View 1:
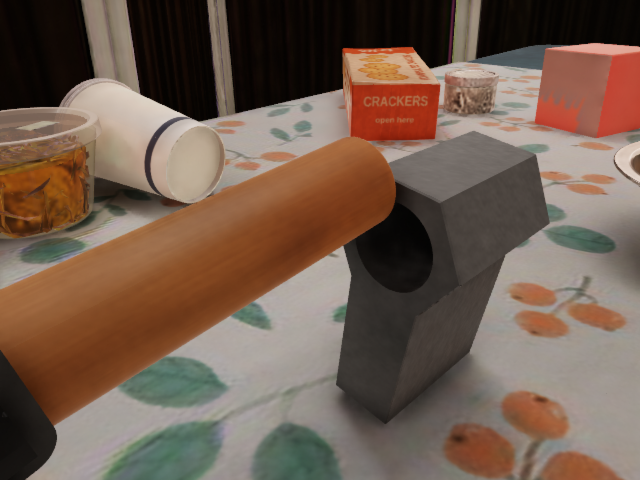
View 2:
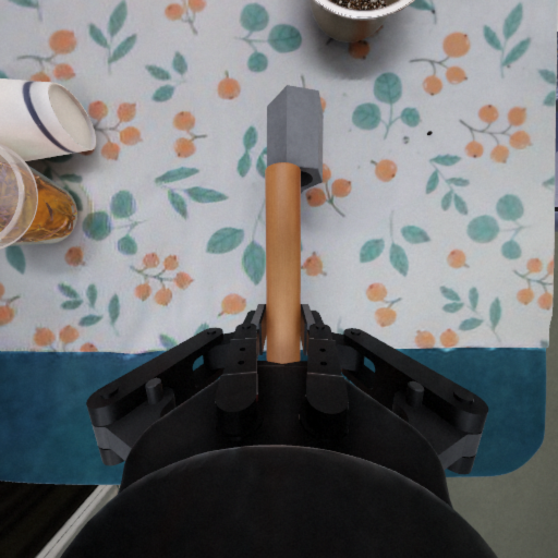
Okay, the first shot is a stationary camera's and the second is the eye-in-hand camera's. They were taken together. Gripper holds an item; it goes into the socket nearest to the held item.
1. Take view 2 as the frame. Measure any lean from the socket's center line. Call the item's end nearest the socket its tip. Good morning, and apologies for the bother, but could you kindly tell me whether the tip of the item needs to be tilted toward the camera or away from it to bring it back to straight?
Away

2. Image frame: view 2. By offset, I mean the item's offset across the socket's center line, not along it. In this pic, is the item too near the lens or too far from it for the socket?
Too near

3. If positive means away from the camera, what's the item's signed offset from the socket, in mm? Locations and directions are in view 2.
-18.7 mm

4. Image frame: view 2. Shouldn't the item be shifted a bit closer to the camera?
No

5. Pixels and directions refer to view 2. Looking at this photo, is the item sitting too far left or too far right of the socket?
It's sitting too far left.

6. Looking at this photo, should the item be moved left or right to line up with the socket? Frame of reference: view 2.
It should be moved right.
